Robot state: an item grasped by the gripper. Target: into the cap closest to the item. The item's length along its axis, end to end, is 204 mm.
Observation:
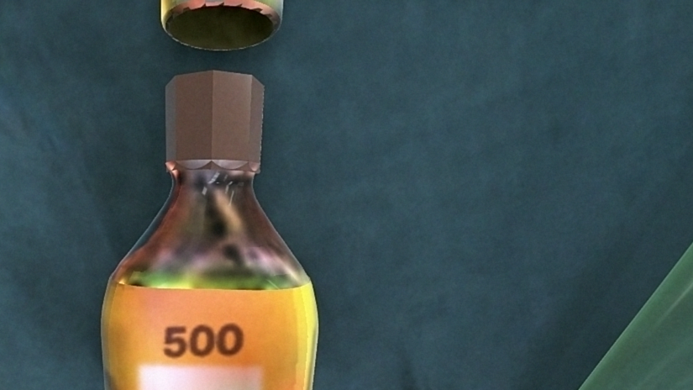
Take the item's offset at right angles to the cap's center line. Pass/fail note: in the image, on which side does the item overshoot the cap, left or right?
Left
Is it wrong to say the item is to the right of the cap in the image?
Yes
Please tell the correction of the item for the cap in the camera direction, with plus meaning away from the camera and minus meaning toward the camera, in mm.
+3 mm
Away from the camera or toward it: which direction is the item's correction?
Away from the camera.
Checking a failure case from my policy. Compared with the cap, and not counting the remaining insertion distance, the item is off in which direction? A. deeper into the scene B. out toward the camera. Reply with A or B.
B
